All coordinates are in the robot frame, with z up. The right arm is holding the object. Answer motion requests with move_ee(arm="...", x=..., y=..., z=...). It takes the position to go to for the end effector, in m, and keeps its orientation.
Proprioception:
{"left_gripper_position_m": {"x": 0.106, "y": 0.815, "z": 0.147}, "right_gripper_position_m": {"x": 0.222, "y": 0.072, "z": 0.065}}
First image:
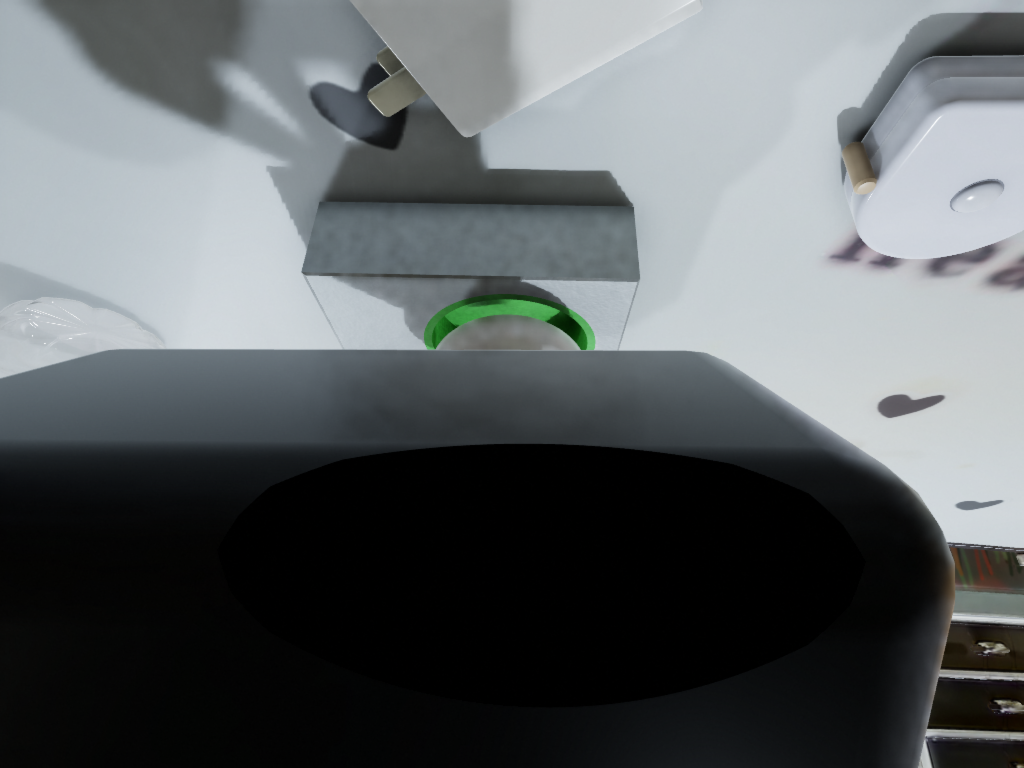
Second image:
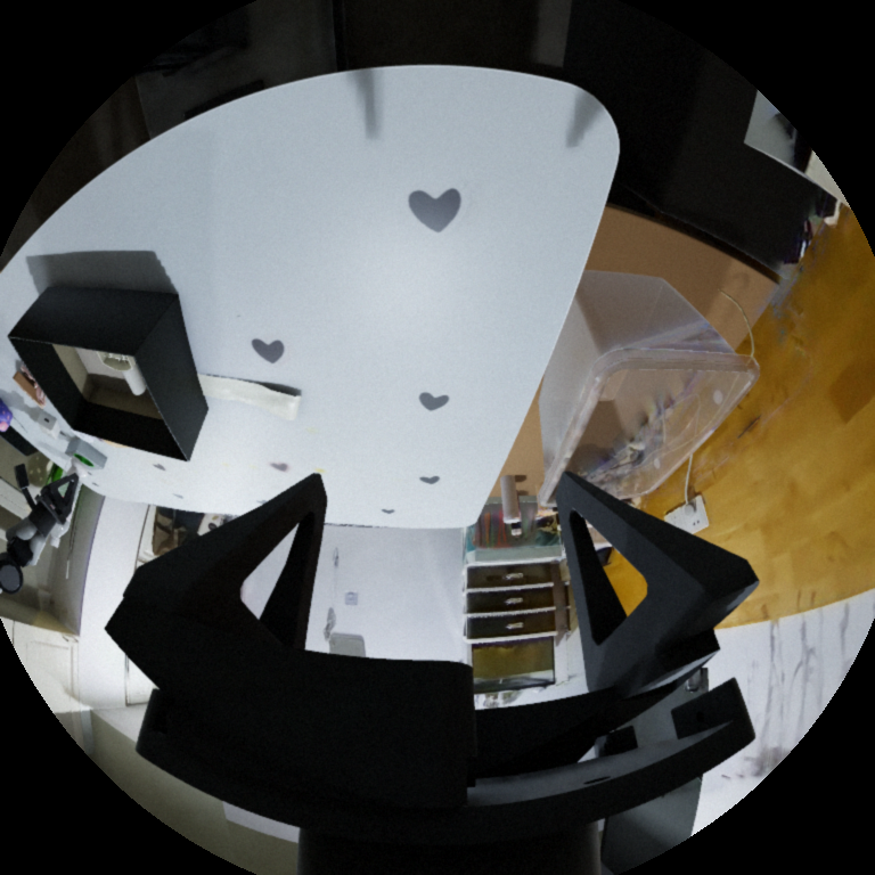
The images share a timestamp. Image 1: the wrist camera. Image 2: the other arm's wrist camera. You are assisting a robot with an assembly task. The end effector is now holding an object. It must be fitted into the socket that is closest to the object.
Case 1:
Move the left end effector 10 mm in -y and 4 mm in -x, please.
move_ee(arm="left", x=0.102, y=0.805, z=0.147)
